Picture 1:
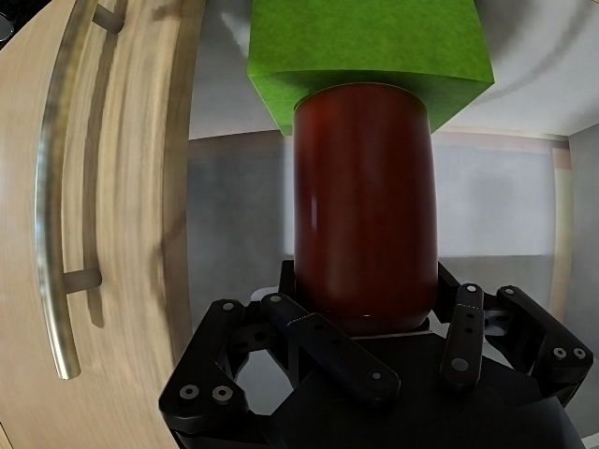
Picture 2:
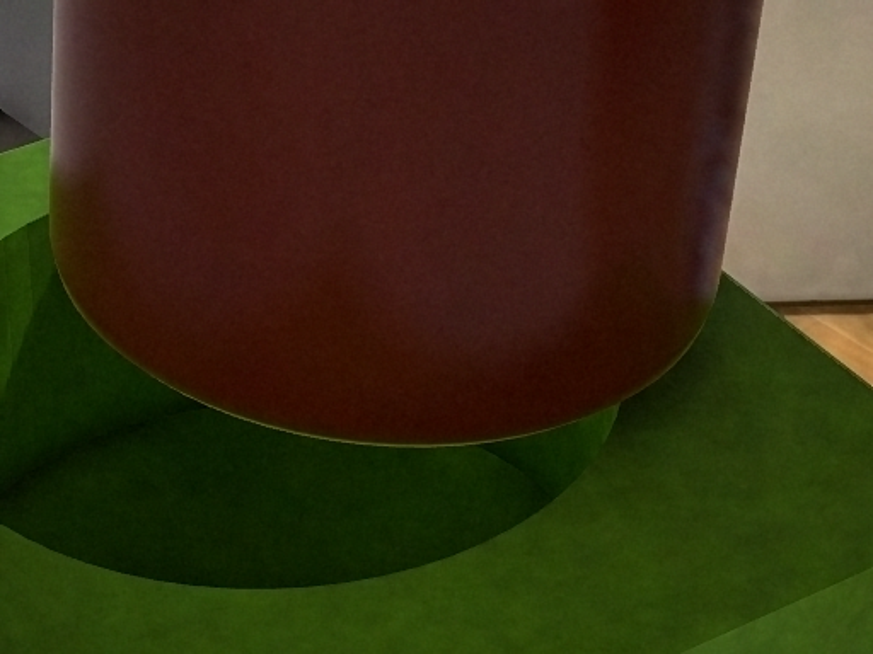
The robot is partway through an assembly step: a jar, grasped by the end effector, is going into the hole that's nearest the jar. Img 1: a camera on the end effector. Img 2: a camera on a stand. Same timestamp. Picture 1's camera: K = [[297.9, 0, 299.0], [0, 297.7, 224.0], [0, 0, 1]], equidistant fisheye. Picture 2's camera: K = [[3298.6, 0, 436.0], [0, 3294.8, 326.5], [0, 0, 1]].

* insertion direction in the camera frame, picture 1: [0.00, -1.00, -0.03]
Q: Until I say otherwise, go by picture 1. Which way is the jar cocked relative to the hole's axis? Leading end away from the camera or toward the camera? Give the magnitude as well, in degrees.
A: 4 degrees away
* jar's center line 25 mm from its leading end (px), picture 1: (362, 155)
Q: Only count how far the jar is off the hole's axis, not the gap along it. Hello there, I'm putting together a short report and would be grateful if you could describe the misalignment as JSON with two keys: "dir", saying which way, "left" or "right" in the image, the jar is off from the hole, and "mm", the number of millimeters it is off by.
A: {"dir": "right", "mm": 0.9}
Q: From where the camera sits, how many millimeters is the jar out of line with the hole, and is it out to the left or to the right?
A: 0.9 mm, to the right
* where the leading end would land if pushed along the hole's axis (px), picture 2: (382, 311)
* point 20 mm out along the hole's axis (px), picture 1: (359, 143)
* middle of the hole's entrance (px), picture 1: (358, 111)
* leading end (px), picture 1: (359, 111)
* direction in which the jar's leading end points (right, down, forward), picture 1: [-0.01, -1.00, 0.05]
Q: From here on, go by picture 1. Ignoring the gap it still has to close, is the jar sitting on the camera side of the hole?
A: Yes
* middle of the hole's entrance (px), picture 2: (267, 359)
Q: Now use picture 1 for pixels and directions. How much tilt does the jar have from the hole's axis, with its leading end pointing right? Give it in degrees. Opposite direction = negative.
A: -1
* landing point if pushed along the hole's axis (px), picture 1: (359, 102)
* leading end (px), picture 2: (382, 269)
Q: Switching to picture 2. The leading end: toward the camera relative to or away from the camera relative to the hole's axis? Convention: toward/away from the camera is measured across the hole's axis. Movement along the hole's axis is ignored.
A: away
